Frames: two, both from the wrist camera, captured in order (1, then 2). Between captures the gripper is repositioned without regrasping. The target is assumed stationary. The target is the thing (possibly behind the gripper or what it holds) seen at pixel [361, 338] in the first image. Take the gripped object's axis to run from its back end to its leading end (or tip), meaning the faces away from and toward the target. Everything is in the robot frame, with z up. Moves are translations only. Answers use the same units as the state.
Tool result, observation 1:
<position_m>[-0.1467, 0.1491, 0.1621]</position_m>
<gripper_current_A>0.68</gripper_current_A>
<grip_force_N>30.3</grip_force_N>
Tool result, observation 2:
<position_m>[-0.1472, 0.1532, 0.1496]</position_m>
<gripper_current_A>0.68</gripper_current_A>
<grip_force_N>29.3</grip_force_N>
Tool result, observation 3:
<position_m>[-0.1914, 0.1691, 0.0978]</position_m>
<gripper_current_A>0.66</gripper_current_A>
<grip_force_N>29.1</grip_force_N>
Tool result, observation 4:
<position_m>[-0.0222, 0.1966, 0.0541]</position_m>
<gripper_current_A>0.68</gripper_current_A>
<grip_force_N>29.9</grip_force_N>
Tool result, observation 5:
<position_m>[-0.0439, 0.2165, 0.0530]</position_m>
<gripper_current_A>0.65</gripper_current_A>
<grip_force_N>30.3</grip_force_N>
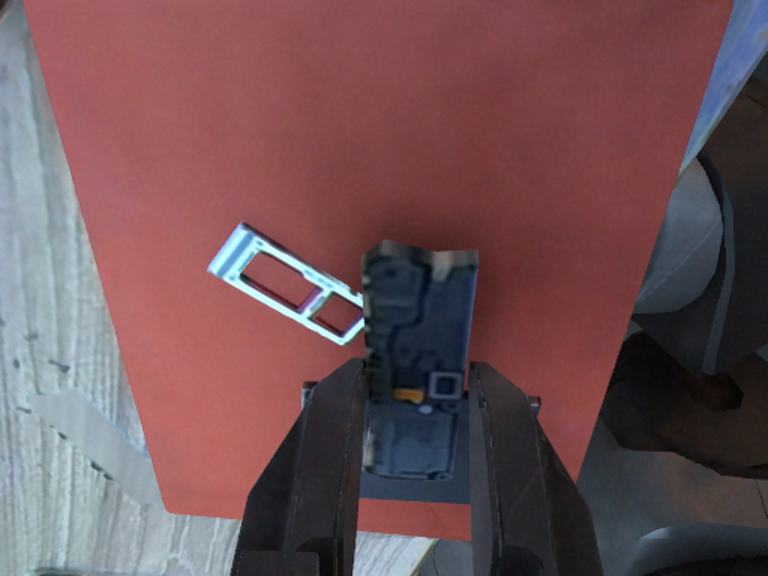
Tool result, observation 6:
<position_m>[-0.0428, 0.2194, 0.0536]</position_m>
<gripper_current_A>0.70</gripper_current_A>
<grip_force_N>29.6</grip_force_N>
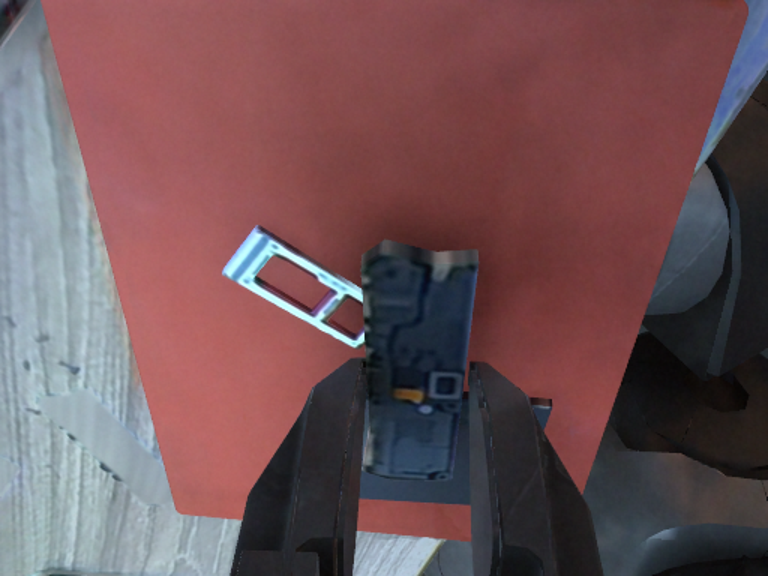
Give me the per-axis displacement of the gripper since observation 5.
[0.0011, 0.0029, 0.0006]
